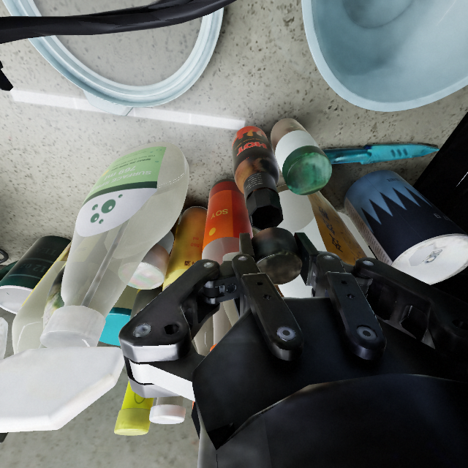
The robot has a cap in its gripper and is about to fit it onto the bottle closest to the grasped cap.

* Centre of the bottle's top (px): (266, 217)
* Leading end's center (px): (272, 244)
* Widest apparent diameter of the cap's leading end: 46 px
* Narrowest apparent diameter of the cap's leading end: 33 px
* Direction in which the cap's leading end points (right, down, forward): [-0.02, -0.65, 0.76]
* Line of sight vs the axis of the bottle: 39°
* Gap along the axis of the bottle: 23.4 mm
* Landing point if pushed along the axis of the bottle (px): (267, 224)
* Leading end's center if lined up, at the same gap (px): (270, 238)

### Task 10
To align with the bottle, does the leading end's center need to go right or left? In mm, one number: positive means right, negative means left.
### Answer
-0.1

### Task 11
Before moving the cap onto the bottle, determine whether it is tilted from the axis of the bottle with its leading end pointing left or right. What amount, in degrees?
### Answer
0°

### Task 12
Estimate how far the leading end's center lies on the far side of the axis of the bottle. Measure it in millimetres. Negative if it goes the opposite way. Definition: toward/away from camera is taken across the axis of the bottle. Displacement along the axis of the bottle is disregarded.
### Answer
6.9

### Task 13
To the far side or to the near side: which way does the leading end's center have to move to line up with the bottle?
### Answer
Near side
